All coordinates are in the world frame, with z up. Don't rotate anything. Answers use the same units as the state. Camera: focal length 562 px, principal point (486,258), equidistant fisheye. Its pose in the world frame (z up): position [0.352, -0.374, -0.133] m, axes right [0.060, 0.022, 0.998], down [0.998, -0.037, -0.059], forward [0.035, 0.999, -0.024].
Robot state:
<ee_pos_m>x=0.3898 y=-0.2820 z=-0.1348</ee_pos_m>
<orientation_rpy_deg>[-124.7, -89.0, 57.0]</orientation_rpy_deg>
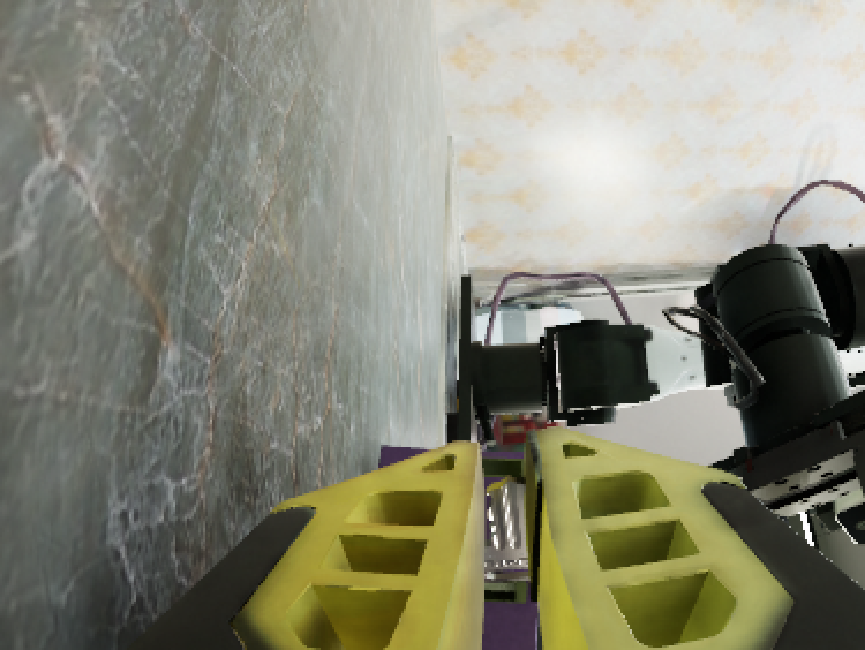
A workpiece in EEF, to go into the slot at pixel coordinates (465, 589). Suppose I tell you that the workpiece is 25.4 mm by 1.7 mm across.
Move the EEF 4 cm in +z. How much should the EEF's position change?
x=0.0000 y=0.0000 z=0.0400
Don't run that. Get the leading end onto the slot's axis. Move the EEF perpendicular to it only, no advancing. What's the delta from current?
x=-0.0007 y=0.0006 z=-0.0151
